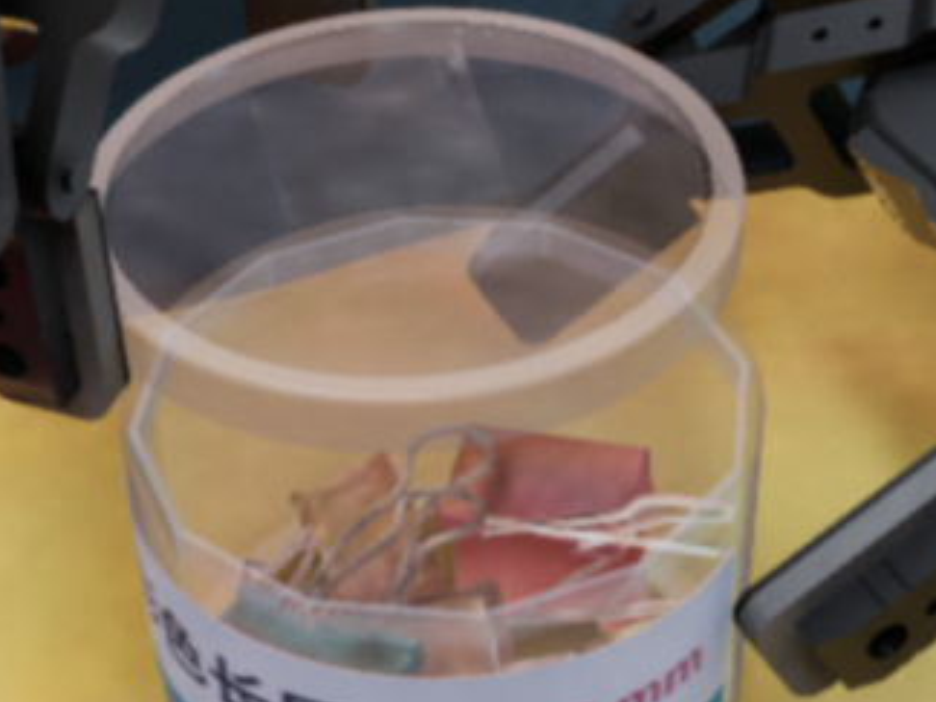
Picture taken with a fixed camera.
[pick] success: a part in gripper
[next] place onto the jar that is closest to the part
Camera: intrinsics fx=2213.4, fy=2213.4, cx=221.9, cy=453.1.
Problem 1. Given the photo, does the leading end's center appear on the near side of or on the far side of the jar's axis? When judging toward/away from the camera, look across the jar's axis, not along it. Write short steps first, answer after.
Leading end at (406, 233), jar at (437, 397)
Gap along the axis ≈ 12.7 mm
Pushed straight on, it lands at (409, 299)
Its miss has a component of 98.9 px to the far side
Scale that way ≈ 4.16 px/mm
Offset = 98.9 / 4.16 = 23.8 mm
Final answer: far side
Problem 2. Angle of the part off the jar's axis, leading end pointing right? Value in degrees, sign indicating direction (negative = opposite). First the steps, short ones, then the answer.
Leading end at (406, 233)
10 mm back along its center line: (403, 179)
If it were straight, that would be at (403, 179)
The difference has a component of 0.3 px right
At about 6.74 px/mm, that's 0.3 / 6.74 = 0.0 mm
Its upper end leans asin(0.0 / 10) = 0° that way
Final answer: 0
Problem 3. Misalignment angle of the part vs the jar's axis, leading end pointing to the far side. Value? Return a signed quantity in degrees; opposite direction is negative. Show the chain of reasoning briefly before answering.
If it were straight, the part would be seen about 54° from end-on
It's seen about 53° from end-on
Its upper end leans 54 - 53 = 1° to the near side, so its leading end points to the far side
Final answer: 1
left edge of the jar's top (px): (133, 412)
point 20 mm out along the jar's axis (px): (432, 289)
